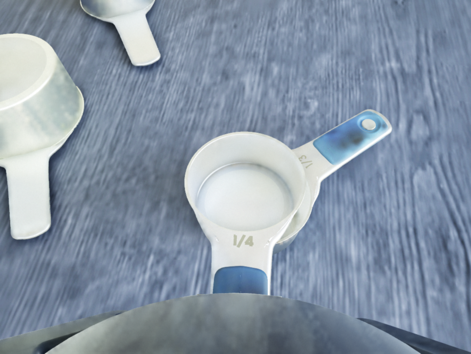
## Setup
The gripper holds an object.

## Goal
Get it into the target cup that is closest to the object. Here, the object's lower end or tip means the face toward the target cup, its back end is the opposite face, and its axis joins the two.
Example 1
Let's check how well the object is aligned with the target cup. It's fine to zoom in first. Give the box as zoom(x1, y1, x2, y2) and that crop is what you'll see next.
zoom(150, 90, 400, 340)
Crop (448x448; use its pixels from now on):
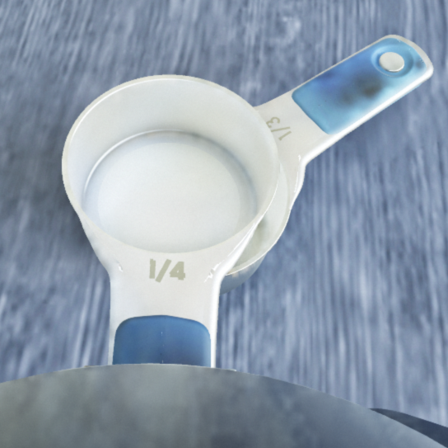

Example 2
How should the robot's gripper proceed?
Shift the object 7 mm to the right and 13 mm further from the camera. Then push it straight in.

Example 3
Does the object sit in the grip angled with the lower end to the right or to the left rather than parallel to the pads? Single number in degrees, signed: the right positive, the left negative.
-0.1

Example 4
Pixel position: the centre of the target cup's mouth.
(191, 186)

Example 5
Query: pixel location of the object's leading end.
(168, 202)

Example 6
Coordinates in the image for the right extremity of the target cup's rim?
(287, 189)

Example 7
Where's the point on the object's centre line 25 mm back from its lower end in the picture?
(170, 158)

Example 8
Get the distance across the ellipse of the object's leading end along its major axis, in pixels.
178 px

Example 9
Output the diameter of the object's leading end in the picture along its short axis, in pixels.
155 px

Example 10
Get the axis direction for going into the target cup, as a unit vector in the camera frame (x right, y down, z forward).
[0.02, 0.53, 0.85]

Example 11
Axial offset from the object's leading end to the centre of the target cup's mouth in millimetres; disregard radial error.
11 mm

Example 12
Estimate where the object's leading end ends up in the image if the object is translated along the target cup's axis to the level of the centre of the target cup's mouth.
(168, 219)

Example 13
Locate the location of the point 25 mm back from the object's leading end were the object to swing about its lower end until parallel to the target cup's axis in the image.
(169, 160)

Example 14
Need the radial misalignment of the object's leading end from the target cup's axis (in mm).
15 mm
